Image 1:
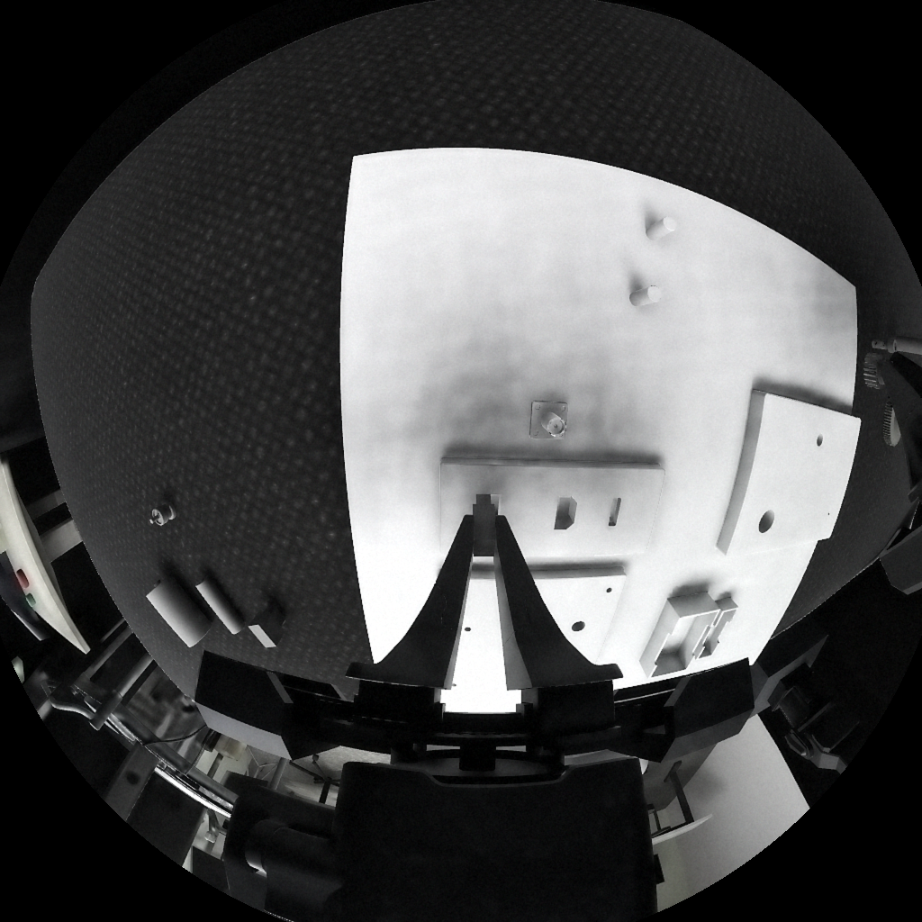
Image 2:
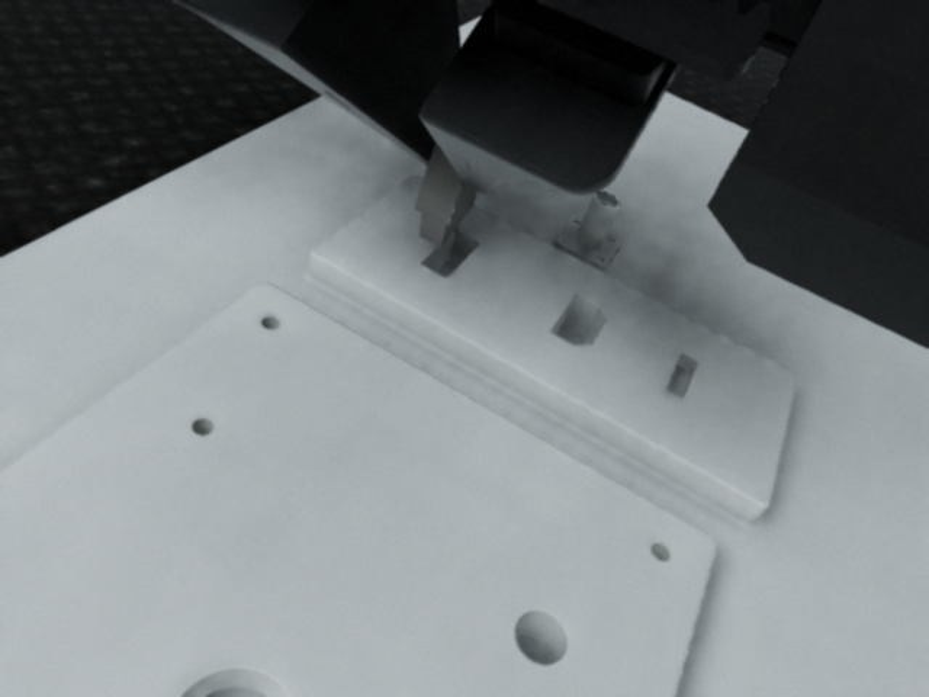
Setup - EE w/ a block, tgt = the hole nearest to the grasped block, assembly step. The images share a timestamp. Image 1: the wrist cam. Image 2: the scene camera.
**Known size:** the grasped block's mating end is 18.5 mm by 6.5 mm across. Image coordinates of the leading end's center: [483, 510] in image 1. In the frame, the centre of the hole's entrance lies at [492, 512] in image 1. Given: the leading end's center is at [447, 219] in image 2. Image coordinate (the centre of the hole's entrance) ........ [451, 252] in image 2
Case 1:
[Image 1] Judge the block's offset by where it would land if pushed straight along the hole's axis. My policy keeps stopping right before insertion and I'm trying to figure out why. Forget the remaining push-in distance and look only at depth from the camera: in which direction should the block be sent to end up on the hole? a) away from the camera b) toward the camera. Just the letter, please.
a
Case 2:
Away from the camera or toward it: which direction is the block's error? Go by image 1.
Toward the camera.
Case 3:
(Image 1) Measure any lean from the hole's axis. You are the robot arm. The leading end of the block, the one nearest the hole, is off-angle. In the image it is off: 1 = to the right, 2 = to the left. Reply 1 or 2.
1
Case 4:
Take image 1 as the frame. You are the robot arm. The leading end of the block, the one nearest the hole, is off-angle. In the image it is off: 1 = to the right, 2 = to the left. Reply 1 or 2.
1
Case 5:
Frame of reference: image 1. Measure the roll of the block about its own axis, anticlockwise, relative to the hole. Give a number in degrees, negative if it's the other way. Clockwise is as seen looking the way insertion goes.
3
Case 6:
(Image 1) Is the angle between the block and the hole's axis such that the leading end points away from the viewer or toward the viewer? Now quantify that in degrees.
Toward, 12°
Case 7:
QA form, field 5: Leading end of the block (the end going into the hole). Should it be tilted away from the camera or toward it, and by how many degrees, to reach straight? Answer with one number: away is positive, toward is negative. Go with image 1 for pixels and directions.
12°
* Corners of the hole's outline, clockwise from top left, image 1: [485, 494], [501, 494], [498, 530], [483, 530]
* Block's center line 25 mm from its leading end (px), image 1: [484, 547]
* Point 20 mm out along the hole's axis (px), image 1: [495, 532]
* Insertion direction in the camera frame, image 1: [0.03, -0.29, 0.96]
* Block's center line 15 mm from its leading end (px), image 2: [455, 174]
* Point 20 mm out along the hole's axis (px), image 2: [472, 186]
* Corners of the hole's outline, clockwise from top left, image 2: [420, 263], [456, 230], [481, 243], [446, 277]
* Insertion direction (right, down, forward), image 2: [-0.25, 0.69, 0.67]
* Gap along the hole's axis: 5.6 mm
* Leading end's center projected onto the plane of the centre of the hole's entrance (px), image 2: [442, 237]
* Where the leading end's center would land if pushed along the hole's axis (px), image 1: [482, 505]
